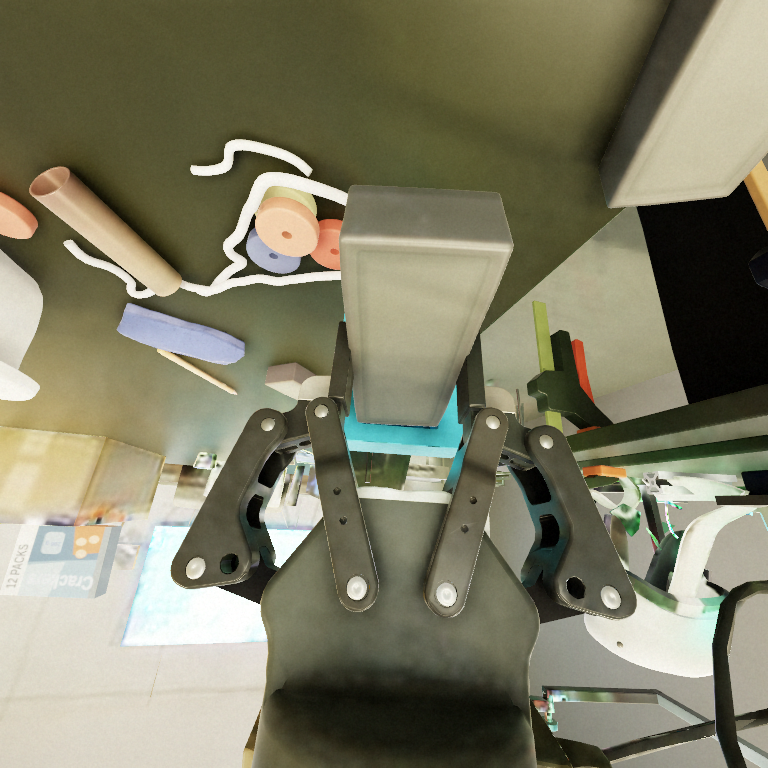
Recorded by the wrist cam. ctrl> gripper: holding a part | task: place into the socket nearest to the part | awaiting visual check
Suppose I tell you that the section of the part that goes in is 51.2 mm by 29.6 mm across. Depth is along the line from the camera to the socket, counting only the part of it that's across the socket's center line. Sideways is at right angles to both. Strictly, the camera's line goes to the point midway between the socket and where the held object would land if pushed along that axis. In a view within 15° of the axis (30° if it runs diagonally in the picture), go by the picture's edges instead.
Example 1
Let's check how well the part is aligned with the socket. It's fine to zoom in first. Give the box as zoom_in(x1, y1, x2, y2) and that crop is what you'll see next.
zoom_in(210, 130, 600, 520)
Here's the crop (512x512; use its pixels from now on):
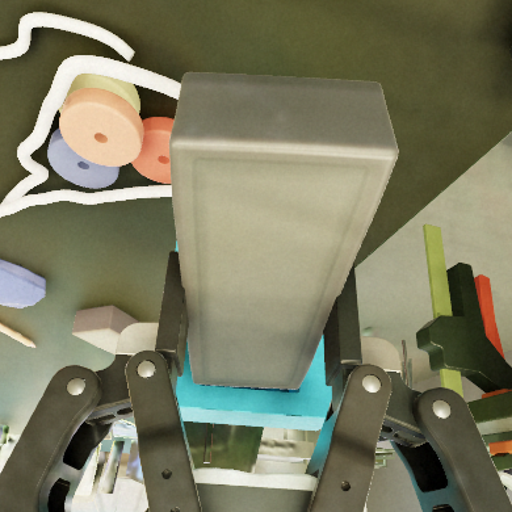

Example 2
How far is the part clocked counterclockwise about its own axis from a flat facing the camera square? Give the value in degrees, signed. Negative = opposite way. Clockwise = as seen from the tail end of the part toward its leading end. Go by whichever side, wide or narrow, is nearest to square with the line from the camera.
6

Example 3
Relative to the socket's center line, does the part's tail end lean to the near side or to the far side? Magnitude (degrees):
far side, 8 deg

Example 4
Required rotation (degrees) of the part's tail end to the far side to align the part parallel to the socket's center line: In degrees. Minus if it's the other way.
-8

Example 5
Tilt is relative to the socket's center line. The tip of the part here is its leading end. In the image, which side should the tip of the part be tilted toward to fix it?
Left

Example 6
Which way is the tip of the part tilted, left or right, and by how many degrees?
Right, 8 degrees

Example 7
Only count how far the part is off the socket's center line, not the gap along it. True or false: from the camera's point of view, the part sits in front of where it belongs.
True

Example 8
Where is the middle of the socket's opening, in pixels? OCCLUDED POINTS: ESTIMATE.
(249, 359)

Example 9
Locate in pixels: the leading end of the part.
(246, 360)

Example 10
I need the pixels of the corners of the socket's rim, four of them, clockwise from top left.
(199, 326), (299, 335), (300, 393), (194, 384)

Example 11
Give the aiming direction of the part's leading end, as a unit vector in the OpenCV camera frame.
[-0.03, 0.52, 0.85]

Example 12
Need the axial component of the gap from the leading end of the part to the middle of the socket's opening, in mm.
6.6 mm

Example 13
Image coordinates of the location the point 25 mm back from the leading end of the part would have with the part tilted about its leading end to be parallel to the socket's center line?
(254, 343)

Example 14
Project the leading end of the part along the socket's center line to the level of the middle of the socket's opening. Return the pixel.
(244, 364)

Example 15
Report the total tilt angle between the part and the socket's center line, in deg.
11 deg
